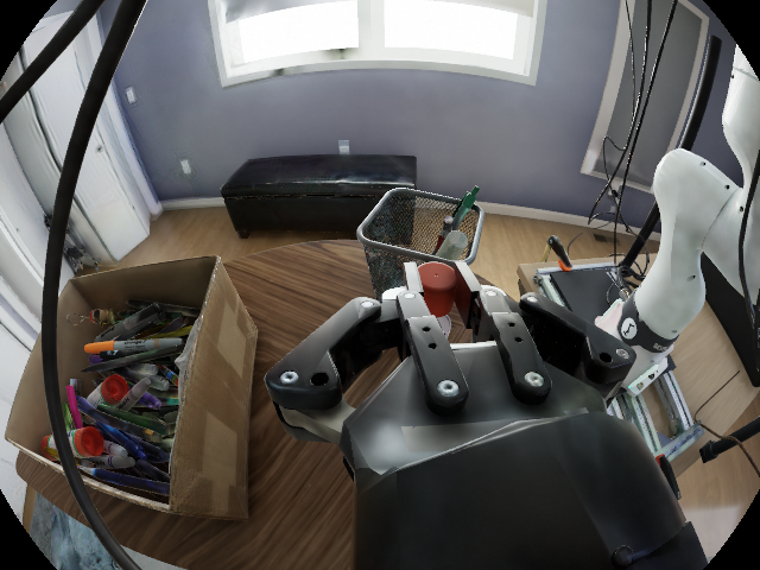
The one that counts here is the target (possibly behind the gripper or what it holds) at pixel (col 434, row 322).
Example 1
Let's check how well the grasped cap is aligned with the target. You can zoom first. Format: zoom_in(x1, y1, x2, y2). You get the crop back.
zoom_in(370, 250, 490, 370)
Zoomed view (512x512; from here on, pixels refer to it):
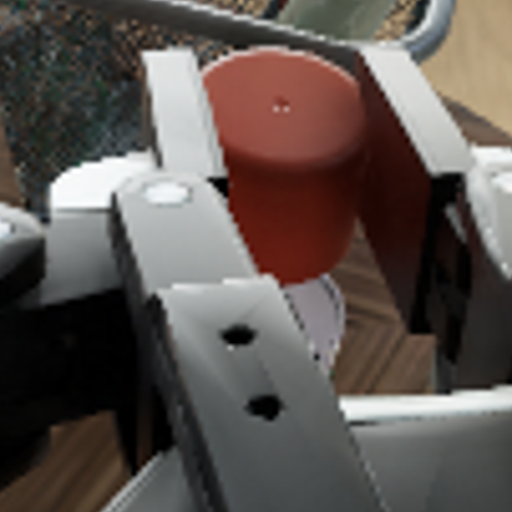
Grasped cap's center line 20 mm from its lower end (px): (279, 113)
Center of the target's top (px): (271, 308)
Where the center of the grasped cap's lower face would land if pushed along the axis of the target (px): (245, 302)
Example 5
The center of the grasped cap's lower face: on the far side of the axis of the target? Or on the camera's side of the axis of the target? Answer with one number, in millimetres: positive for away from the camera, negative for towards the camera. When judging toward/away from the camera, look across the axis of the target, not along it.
0.0
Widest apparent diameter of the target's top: 149 px
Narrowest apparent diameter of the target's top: 120 px
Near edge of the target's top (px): (257, 369)
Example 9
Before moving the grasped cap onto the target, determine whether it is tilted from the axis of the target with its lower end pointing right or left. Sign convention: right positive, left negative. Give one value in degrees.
1.9
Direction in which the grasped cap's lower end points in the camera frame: [0.01, 0.73, 0.68]
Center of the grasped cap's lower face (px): (263, 219)
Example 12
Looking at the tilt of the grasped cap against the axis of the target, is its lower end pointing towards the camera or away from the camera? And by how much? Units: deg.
Towards, 3.9°
